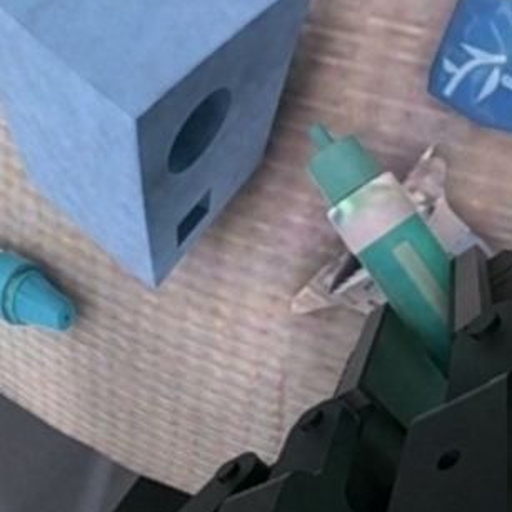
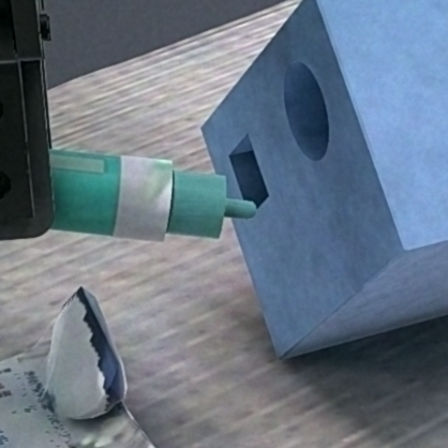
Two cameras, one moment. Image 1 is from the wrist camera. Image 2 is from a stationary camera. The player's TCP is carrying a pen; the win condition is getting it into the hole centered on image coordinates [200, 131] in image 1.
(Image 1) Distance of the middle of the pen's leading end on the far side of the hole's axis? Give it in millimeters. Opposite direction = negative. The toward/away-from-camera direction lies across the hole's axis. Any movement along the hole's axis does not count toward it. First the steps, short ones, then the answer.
Image 1: leading end at (312,124), hole at (200,131)
Image 2: leading end at (257,211), hole at (306,111)
Let g be the gap along the axis, d the offset away from image 1's camera, and s the offset downward in image 1
s ≈ -15.2 mm
In image 1 it looks 20.3 mm out along the axis: 0.95 g + 0.32 d + 0.02 s = 20.3
In image 2 it looks 18.3 mm across the axis (down is positive): 0.76 d - 0.65 s = 18.3
Solving: g = 18.0 mm, d = 11.1 mm
Answer: +11.1
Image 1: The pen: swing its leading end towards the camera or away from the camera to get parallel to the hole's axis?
Towards
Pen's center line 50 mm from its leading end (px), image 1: (438,306)
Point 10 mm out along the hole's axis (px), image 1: (237,157)
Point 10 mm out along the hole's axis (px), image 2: (264,120)
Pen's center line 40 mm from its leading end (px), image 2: (67,191)
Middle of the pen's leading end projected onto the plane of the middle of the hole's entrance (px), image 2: (333,192)
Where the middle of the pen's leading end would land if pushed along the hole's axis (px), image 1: (250,83)
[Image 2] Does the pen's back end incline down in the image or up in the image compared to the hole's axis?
Up
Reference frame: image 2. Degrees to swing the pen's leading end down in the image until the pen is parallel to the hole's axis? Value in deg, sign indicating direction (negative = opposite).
-19
